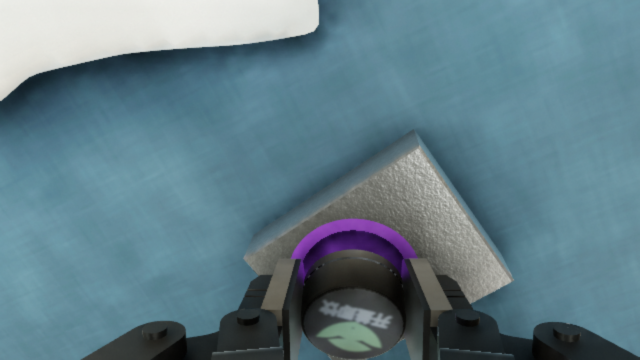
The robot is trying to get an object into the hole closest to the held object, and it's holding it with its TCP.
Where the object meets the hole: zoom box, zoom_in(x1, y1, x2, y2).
zoom_in(240, 130, 470, 360)
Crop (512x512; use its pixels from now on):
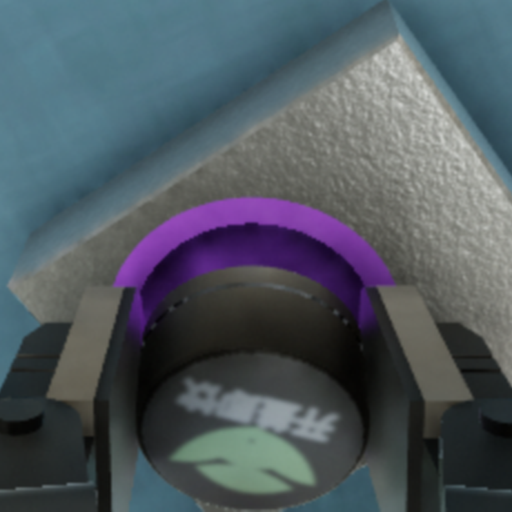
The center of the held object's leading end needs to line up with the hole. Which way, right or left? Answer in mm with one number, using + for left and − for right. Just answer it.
-0.2
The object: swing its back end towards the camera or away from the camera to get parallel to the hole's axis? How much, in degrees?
10 degrees towards
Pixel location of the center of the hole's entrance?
(254,331)
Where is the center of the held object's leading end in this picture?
(252,351)
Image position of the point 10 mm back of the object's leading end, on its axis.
(251,405)
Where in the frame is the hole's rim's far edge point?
(251,431)
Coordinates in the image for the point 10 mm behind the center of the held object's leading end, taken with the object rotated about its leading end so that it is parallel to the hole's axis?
(250,395)
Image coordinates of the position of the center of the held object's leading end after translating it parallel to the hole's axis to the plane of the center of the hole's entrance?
(252,331)
